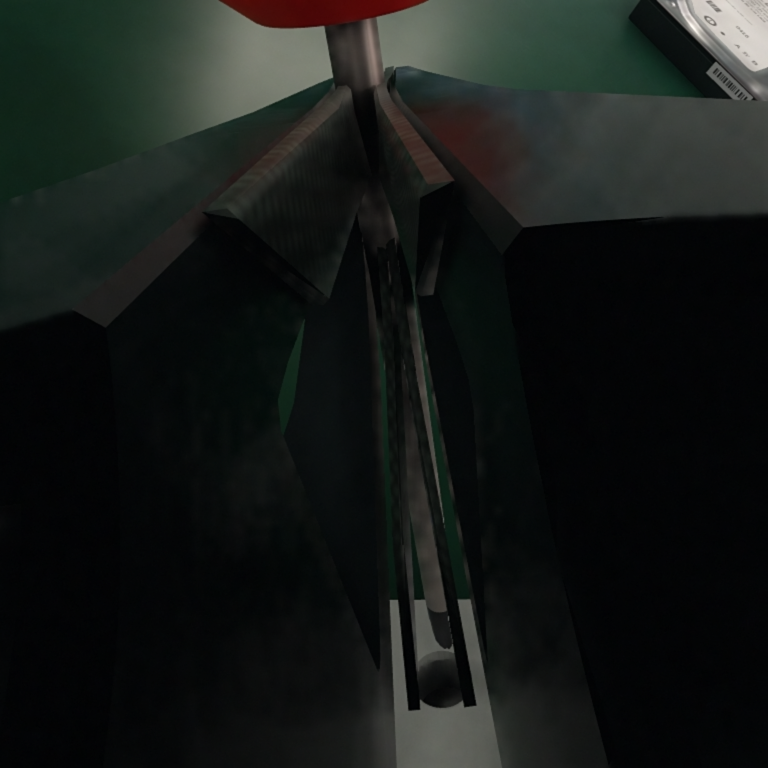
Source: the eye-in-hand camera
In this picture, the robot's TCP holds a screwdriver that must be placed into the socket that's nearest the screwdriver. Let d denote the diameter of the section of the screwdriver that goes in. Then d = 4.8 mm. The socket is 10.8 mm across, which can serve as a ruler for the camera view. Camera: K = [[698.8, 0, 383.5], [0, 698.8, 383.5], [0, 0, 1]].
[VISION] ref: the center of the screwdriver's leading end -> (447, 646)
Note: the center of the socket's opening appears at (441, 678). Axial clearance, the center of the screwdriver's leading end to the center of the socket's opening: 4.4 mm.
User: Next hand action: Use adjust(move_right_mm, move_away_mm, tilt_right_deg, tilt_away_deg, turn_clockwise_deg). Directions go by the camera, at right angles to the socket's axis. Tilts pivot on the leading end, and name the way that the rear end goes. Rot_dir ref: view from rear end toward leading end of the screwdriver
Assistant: adjust(-1.7, -3.4, 1, -1, 0)
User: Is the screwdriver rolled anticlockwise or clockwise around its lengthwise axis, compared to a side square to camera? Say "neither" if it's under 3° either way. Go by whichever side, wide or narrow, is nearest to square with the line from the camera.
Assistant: clockwise
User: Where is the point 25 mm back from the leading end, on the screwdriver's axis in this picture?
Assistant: (433, 556)
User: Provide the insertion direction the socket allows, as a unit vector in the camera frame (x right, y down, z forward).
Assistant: [0.13, 0.78, 0.61]
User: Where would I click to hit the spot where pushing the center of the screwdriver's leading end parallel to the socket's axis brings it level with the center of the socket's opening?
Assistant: (448, 659)
